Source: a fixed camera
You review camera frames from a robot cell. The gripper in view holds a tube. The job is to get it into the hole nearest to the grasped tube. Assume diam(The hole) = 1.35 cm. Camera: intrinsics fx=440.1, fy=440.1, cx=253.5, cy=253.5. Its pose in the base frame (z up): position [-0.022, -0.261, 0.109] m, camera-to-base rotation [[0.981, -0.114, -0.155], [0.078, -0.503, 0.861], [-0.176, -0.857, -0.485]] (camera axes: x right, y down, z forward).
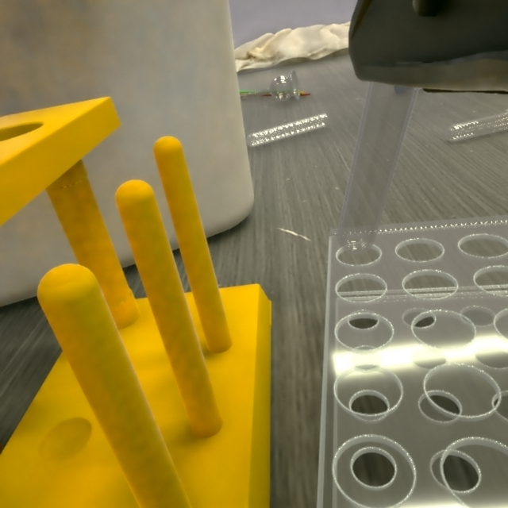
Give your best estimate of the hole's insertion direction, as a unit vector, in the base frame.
[0.00, 0.00, -1.00]
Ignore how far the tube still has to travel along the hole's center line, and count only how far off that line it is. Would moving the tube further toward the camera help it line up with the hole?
No
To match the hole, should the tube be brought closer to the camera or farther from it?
Farther
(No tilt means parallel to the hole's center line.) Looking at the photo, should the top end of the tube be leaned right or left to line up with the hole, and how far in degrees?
Left, 14°
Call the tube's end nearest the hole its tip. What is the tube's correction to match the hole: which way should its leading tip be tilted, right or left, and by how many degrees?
Right, 14 degrees
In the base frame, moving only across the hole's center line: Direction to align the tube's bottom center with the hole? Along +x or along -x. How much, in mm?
+x, 2.0 mm
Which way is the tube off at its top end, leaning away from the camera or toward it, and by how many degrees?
Toward the camera, 9°
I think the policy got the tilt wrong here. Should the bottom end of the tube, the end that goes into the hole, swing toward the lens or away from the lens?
toward
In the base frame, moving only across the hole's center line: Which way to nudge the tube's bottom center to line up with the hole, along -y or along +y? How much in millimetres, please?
+y, 2.4 mm
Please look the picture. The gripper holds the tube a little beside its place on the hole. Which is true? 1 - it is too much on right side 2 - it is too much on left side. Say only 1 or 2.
2
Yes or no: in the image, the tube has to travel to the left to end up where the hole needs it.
No
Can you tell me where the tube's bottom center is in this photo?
[352, 250]
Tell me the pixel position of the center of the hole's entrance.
[358, 253]
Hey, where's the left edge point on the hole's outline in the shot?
[336, 254]
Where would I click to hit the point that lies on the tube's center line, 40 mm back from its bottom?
[382, 131]
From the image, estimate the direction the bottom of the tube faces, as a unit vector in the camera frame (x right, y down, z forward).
[-0.05, 0.76, 0.64]
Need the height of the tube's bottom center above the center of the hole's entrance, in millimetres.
2.8 mm
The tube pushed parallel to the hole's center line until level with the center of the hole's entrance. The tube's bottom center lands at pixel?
[352, 257]
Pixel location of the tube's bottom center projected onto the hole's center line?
[357, 245]
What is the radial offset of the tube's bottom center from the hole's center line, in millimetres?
3.1 mm
